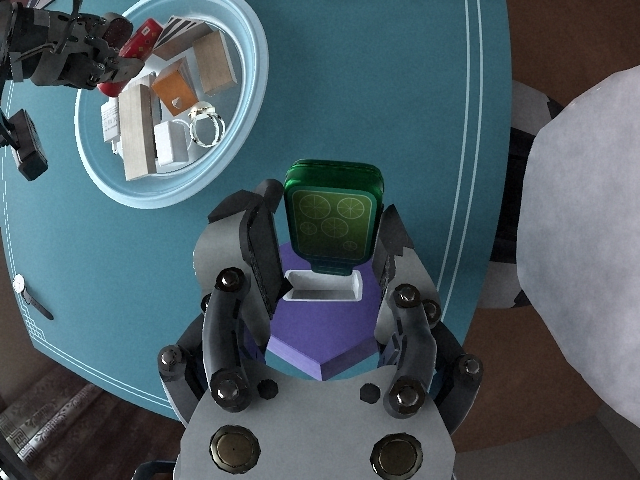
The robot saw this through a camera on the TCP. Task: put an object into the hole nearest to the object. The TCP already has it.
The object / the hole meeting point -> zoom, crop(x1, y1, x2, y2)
crop(250, 130, 440, 320)
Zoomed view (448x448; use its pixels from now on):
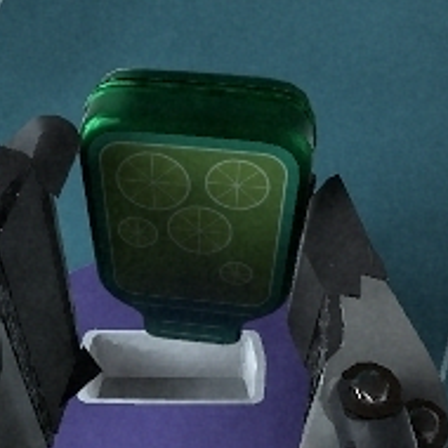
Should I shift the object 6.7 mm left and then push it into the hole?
Not yet. Turn the object 7° counterclockwise, as seen from its back end. Then make that move, and slide it straight in.
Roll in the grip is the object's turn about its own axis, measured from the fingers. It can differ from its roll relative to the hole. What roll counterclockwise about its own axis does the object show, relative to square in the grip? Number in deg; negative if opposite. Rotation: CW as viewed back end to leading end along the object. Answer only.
-6
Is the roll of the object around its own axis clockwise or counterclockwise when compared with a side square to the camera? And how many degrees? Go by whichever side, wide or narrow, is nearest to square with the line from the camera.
clockwise, 7°
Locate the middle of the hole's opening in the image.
[170, 365]
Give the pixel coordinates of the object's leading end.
[196, 317]
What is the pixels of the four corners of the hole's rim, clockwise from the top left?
[90, 333], [254, 333], [258, 399], [82, 398]
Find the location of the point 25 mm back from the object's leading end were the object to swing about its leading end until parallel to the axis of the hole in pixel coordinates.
[196, 246]
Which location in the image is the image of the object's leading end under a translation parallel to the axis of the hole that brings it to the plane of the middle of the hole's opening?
[195, 366]
